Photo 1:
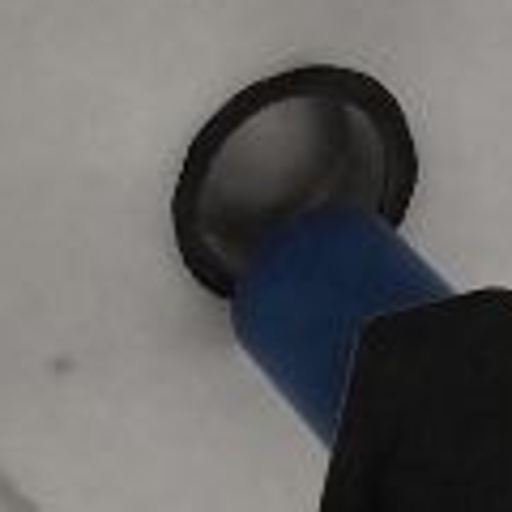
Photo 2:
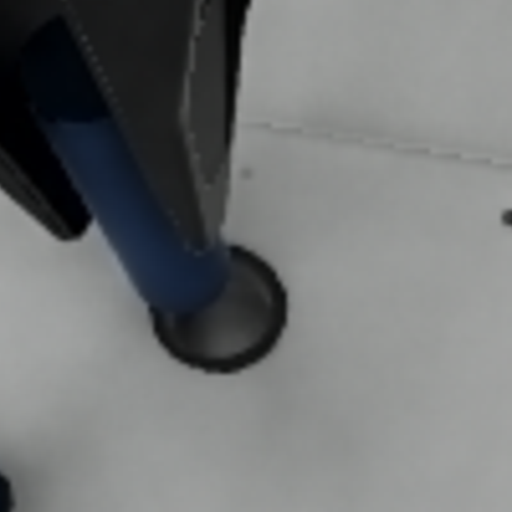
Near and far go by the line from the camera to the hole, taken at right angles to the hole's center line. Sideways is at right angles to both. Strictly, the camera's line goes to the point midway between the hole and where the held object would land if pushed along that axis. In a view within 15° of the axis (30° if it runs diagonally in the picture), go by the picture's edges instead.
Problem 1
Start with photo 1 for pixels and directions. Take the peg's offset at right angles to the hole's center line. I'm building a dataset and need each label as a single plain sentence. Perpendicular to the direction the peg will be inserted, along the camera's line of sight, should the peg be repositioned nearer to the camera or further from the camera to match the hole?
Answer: It should be repositioned nearer to the camera.

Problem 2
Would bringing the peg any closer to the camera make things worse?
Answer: No

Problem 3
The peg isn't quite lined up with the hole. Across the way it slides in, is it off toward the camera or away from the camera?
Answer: away

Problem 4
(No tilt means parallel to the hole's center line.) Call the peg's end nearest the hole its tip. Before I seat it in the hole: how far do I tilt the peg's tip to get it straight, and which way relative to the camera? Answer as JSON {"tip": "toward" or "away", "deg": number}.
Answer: {"tip": "away", "deg": 4}

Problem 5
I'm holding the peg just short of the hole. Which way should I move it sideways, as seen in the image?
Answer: Right.

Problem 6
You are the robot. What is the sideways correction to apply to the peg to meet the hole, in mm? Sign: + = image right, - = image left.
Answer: +4.2 mm

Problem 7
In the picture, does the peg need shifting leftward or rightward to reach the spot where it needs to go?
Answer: It needs shifting rightward.
